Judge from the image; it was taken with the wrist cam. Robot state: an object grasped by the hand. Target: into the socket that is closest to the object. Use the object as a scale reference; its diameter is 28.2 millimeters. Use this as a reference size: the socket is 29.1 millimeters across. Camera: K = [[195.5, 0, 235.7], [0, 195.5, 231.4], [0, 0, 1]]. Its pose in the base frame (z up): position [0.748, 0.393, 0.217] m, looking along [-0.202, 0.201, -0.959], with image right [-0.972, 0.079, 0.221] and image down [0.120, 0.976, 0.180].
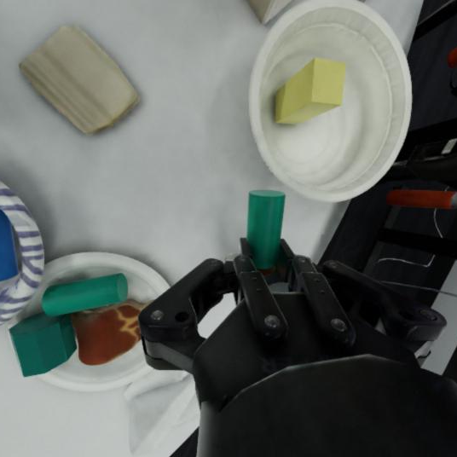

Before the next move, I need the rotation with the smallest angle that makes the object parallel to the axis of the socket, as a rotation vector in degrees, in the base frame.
[-5, 1, 3]

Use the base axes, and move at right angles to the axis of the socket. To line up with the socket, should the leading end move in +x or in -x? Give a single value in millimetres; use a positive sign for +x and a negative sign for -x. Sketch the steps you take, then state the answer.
Move right ≈ -2.0 mm, along [-0.93, 0.10, 0.35]
Move away from the camera ≈ 0.2 mm, along [-0.37, -0.26, -0.89]
x: -2.0 × -0.93 + 0.2 × -0.37 = 1.8 mm
Answer: +1.8

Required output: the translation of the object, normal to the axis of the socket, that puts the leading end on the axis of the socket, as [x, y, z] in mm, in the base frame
[1.8, -0.3, -0.9]

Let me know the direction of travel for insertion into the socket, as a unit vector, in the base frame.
[0.00, 0.96, -0.28]

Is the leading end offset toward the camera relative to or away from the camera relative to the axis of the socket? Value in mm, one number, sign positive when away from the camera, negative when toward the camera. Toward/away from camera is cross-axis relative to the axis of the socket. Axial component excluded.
-0.2

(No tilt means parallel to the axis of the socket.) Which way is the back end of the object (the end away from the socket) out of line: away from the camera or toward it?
Away from the camera

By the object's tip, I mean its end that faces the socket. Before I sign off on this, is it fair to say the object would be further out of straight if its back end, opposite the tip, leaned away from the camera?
Yes

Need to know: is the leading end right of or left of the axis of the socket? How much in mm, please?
right, 2.0 mm

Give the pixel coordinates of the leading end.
(261, 260)

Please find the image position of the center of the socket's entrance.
(258, 264)

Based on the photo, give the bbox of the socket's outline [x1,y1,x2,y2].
[242, 255, 275, 275]

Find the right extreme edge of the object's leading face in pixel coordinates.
(277, 262)

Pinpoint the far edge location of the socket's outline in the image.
(259, 255)

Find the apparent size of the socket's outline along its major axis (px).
33 px

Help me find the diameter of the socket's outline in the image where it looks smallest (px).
20 px

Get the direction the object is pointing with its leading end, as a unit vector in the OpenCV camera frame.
[-0.02, 0.93, 0.37]

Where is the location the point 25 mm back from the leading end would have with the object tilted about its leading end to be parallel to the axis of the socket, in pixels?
(262, 235)

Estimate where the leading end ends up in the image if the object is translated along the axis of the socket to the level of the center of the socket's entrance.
(261, 265)
